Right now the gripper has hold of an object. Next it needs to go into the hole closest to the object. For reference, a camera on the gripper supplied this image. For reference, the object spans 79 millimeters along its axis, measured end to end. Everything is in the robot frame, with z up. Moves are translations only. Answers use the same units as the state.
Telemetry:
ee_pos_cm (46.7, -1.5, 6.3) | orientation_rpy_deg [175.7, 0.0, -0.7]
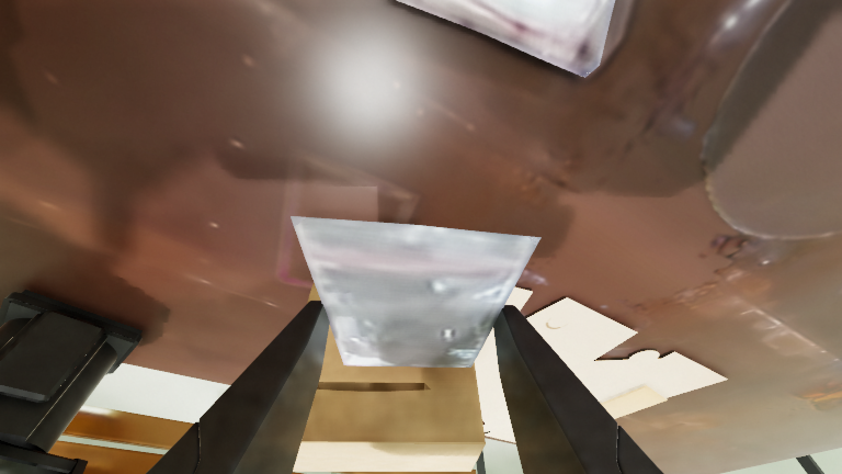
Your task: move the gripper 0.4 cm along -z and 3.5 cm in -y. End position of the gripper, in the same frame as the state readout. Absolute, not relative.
(46.7, -5.0, 5.9)
